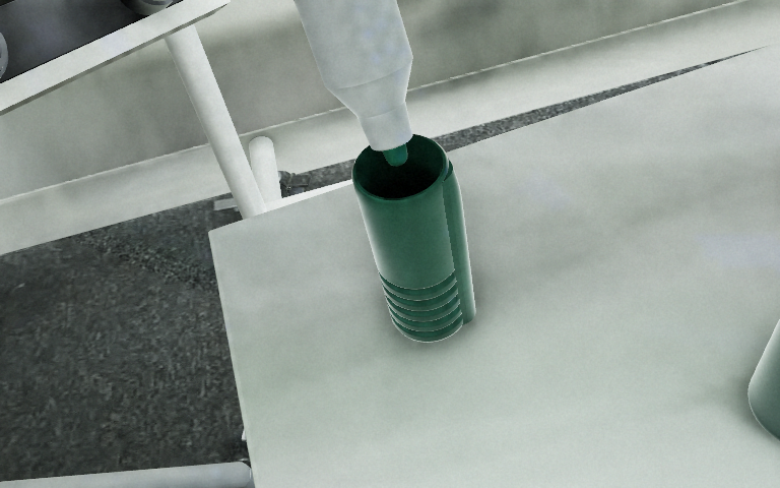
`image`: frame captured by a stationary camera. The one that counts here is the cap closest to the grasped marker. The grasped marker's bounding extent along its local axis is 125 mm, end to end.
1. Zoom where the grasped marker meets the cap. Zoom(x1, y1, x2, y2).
zoom(280, 0, 550, 270)
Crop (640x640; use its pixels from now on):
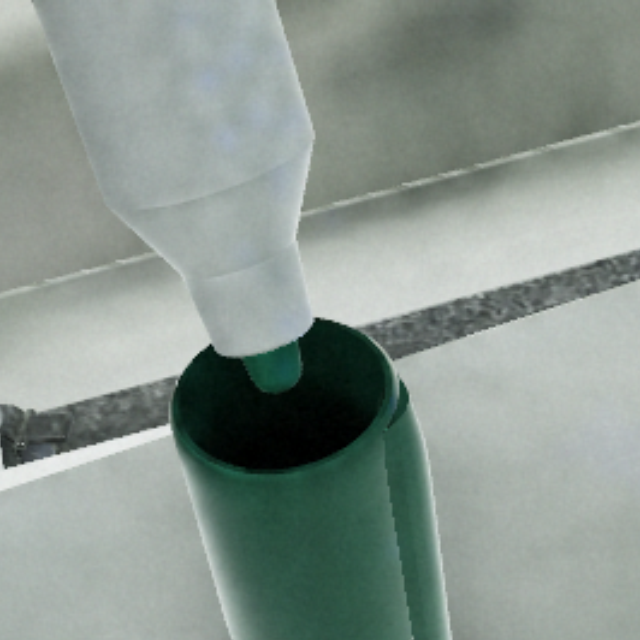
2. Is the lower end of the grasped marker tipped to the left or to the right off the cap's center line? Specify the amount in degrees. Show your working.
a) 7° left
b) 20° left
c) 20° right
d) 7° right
Lower end at [282, 389]
20 mm back along its center line: [190, 106]
If it were straight, that would be at [239, 149]
The difference has a component of 41.4 px to the left
At about 16.27 px/mm, that's 41.4 / 16.27 = 2.5 mm
Its tail end leans asin(2.5 / 20) = 7° that way, so its lower end points to the right
=> d
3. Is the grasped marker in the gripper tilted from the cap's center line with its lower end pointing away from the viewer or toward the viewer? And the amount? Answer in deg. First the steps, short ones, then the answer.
If it were straight, the grasped marker would be seen about 46° from end-on
It's seen about 70° from end-on
Its tail end leans 70 - 46 = 24° away from the viewer, so its lower end points toward the viewer
=> Toward, 24°
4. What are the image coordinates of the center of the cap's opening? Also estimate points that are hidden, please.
[281, 393]
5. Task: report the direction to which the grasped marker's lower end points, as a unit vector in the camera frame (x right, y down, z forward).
[0.30, 0.85, 0.44]
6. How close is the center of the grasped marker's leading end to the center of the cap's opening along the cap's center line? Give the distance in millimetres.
0.6 mm
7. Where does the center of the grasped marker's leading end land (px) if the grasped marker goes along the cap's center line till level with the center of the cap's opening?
[283, 395]
